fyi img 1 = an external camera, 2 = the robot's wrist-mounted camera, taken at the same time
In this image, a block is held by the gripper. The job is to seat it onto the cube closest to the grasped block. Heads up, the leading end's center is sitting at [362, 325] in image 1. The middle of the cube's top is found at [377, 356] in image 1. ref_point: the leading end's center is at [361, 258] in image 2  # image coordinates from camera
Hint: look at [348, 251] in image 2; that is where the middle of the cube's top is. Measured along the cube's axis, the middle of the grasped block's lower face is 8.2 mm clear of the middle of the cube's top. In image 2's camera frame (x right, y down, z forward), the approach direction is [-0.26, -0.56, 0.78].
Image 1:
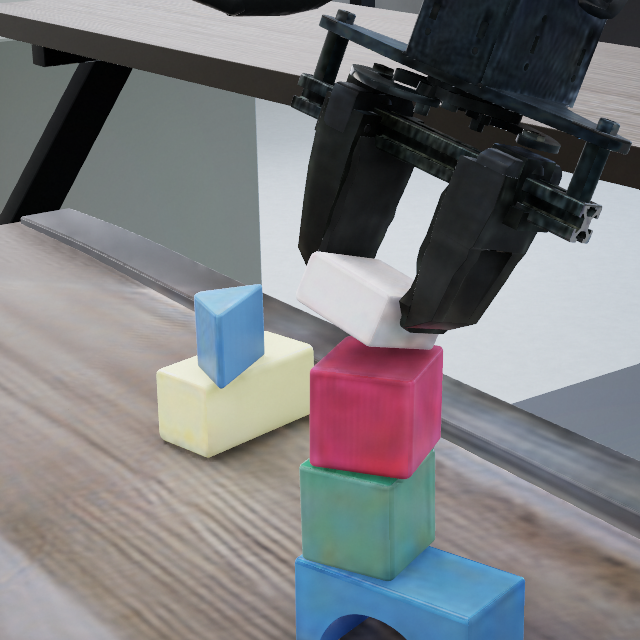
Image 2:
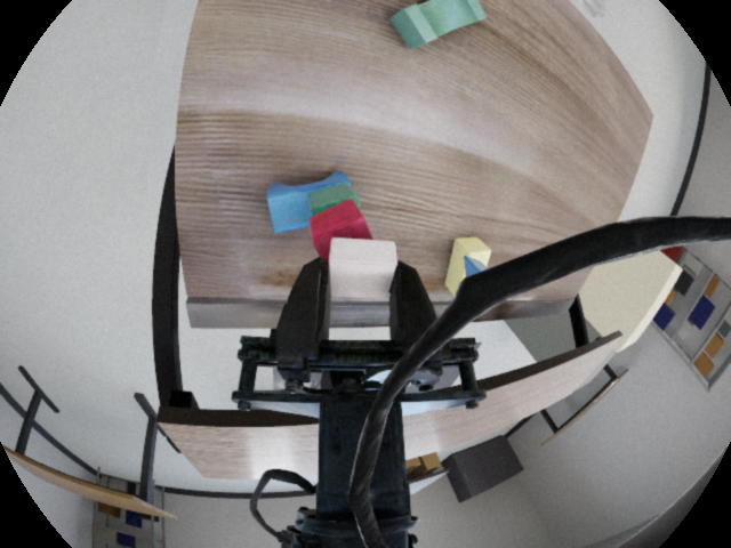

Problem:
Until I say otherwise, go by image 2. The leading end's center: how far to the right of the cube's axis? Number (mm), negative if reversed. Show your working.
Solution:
Leading end at [361, 258], cube at [348, 251]
Gap along the axis ≈ 8.2 mm
Pushed straight on, it lands at [357, 250]
Its miss has a component of 8.8 px to the right
Scale that way ≈ 1.88 px/mm
Offset = 8.8 / 1.88 = 4.7 mm
Final answer: 4.7

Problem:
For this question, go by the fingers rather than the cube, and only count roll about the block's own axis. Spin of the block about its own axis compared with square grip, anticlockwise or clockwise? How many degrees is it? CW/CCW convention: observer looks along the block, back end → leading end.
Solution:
clockwise, 1°

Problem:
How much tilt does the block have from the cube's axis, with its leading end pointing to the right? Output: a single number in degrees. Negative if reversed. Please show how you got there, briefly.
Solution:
Leading end at [361, 258]
10 mm back along its center line: [360, 273]
If it were straight, that would be at [366, 268]
The difference has a component of 6.8 px to the left
At about 2.06 px/mm, that's 6.8 / 2.06 = 3.3 mm
Its back end leans asin(3.3 / 10) = 19° that way, so its leading end points to the right
Final answer: 19

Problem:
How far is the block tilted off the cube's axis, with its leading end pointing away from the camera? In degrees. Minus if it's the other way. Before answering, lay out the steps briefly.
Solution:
Leading end at [361, 258]
10 mm back along its center line: [360, 273]
If it were straight, that would be at [366, 268]
The difference has a component of 3.3 px further from the camera
At about 1.63 px/mm, that's 3.3 / 1.63 = 2.0 mm
Its back end leans asin(2.0 / 10) = 12° that way, so its leading end points nearer to the camera
Final answer: -12

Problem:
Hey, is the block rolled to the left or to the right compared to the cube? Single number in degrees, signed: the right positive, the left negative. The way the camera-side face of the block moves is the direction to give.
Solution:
23

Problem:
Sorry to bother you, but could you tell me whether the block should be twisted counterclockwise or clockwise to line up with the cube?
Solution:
Counterclockwise
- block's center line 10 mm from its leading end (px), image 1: [376, 292]
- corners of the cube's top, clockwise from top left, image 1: [307, 369], [346, 333], [444, 344], [411, 381]
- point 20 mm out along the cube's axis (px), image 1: [376, 287]
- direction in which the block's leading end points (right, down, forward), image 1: [-0.36, 0.90, 0.25]
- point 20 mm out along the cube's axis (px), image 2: [357, 272]
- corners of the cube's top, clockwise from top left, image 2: [310, 241], [364, 216], [382, 261], [334, 283]
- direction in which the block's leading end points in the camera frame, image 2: [0.00, -0.80, 0.60]
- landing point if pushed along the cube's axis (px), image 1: [363, 352]
